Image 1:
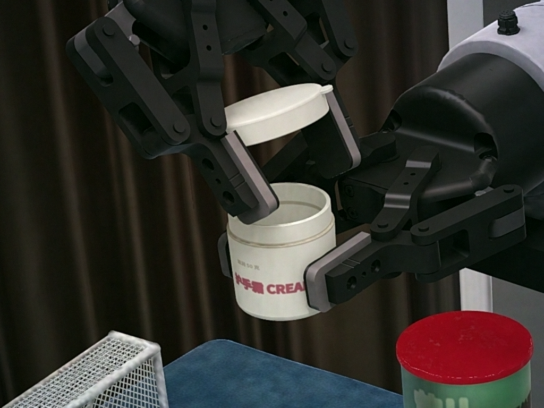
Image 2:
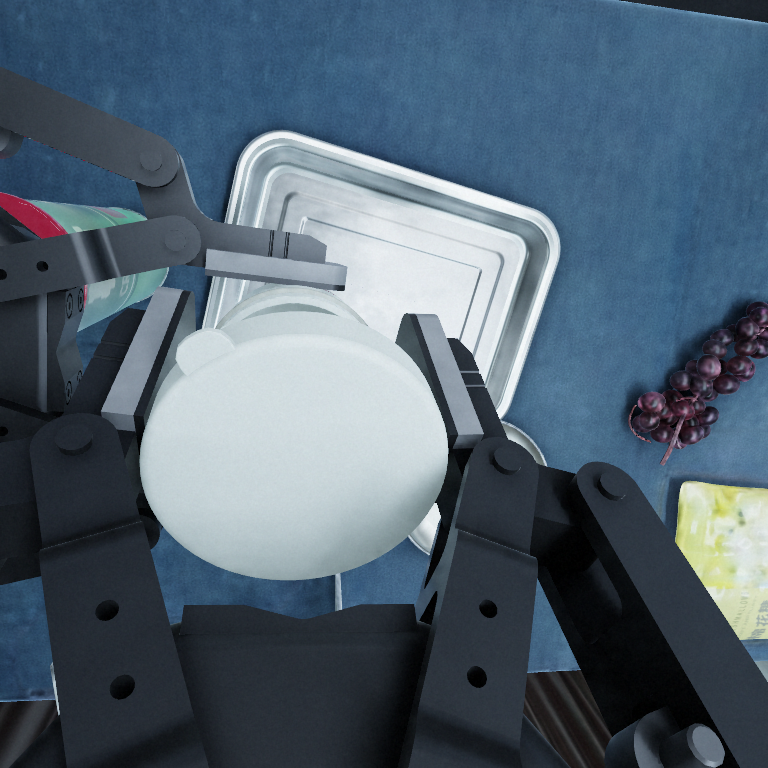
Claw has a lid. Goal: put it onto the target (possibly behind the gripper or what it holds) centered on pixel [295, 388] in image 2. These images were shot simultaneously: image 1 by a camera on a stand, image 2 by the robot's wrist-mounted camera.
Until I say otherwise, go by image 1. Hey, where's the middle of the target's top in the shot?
(278, 203)

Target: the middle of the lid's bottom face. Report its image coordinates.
(269, 127)

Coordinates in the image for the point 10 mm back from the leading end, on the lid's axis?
(262, 105)

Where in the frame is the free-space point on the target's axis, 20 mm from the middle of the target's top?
(274, 161)

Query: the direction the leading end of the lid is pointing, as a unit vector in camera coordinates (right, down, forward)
[0.30, 0.92, 0.24]

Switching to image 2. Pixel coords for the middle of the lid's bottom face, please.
(298, 440)

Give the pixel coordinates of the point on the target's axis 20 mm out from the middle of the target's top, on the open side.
(296, 412)

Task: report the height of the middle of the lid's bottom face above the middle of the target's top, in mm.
36

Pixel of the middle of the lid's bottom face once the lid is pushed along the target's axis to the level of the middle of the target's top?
(295, 390)

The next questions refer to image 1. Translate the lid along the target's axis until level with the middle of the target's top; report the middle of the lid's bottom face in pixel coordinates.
(277, 203)

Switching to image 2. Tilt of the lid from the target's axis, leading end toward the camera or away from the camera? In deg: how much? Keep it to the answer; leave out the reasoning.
16° toward

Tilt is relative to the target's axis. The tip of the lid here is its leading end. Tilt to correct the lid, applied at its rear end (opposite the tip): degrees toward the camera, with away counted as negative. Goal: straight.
16°
